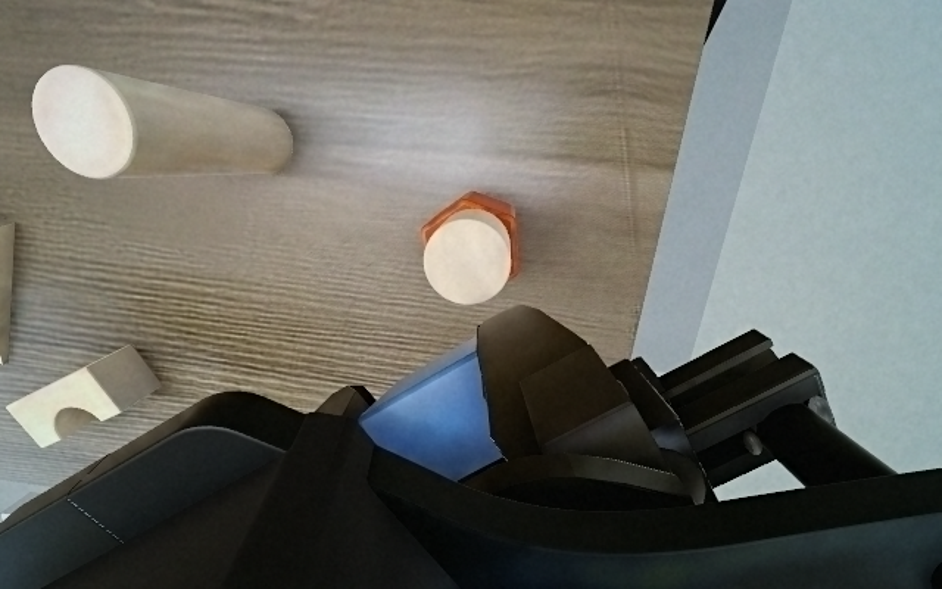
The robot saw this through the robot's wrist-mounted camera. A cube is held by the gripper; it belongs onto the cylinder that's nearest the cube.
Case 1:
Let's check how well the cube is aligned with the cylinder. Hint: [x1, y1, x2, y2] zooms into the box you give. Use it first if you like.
[260, 90, 660, 490]
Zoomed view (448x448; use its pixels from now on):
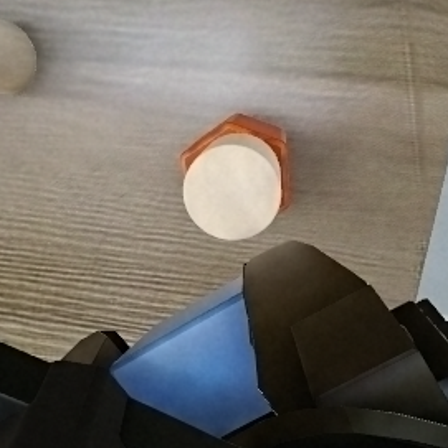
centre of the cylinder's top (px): (231, 194)
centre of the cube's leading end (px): (233, 348)
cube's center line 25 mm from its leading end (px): (217, 390)
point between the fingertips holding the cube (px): (204, 329)
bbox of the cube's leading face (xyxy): [150, 265, 319, 427]
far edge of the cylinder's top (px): (221, 239)
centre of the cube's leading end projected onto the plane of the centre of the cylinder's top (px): (244, 282)
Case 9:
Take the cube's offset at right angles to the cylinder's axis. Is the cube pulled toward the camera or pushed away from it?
pushed
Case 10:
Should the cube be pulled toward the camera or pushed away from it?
pulled
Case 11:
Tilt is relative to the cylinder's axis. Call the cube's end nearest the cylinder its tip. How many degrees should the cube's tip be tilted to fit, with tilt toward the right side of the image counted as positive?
-5°
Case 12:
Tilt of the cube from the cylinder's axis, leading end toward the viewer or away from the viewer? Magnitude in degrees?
away, 14 degrees
